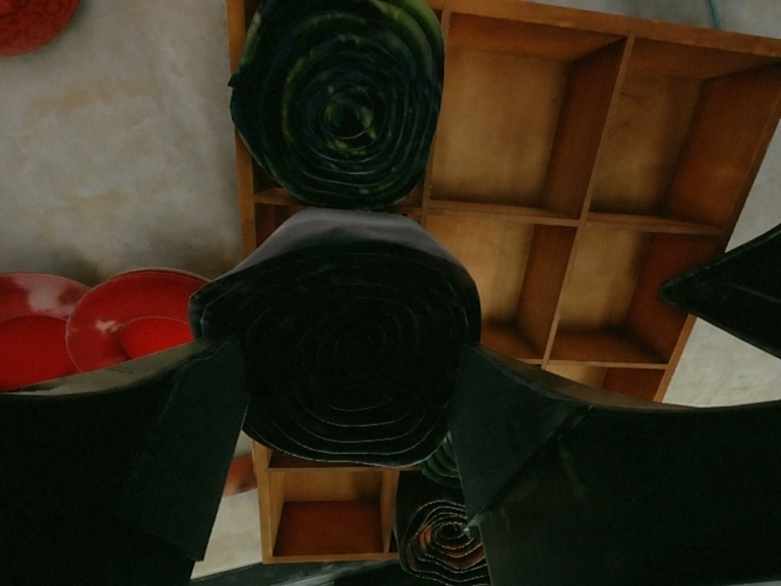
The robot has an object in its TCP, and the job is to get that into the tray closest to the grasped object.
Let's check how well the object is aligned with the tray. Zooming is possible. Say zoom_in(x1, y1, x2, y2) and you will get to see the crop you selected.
zoom_in(200, 150, 600, 550)
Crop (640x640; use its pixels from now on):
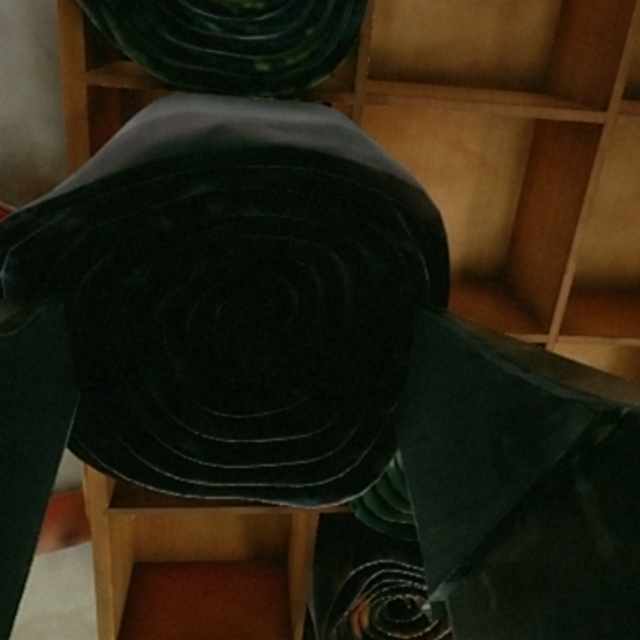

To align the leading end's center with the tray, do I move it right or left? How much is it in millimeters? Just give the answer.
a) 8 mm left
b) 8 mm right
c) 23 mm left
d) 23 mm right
a

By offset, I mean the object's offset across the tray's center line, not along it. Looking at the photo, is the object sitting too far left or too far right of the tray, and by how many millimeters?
Too far right, 8 mm

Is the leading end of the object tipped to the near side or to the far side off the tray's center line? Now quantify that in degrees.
far side, 1°

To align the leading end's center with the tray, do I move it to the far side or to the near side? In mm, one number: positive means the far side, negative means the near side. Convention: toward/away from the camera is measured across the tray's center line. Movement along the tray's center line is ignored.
2

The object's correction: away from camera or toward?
Away from the camera.
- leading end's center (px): x=244, y=227
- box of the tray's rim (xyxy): [85, 83, 355, 329]
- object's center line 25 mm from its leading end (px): x=243, y=258
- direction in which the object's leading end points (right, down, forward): [-0.09, -0.34, 0.94]
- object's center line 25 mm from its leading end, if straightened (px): x=242, y=260
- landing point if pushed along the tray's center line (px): x=244, y=216
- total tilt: 1°
